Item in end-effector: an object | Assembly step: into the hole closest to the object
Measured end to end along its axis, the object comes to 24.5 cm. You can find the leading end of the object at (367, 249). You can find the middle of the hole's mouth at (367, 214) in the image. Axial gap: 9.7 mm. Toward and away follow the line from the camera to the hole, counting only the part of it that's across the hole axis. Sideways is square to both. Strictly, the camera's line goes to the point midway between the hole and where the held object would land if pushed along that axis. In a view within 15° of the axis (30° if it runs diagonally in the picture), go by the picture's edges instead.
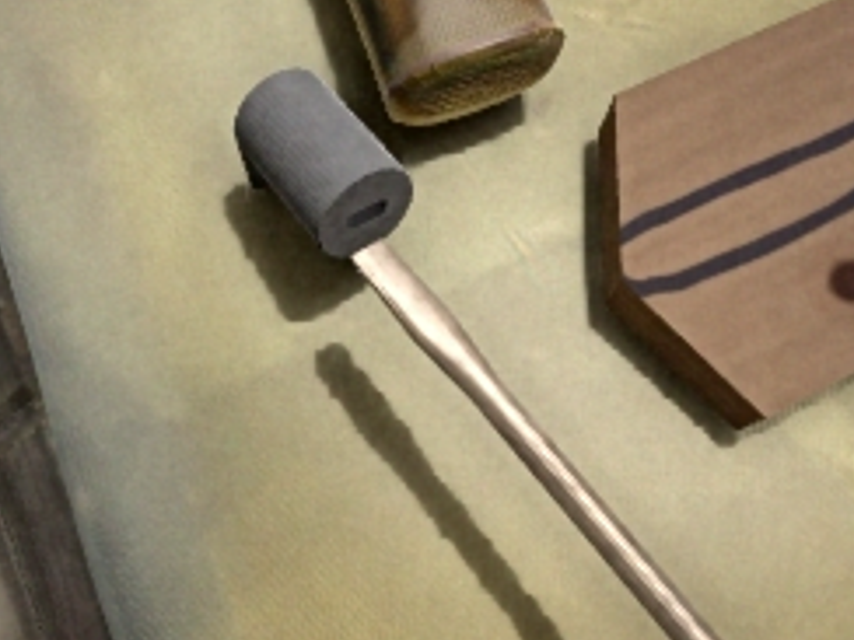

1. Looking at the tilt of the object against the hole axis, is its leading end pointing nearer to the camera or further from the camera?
Nearer
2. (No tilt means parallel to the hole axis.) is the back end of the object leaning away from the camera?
yes
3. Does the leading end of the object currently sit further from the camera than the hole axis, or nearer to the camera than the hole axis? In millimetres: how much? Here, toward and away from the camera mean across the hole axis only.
6.4 mm nearer
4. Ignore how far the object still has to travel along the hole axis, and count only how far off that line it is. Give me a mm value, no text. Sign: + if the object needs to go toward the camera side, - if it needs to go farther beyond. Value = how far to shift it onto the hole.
-6.4
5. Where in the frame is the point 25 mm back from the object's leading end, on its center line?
(457, 357)
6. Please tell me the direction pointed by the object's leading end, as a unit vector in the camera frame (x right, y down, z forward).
[-0.62, -0.75, 0.23]
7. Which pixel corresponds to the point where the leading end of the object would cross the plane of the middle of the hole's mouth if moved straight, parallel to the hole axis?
(337, 213)
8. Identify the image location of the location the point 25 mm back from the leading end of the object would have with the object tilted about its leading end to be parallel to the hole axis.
(452, 350)
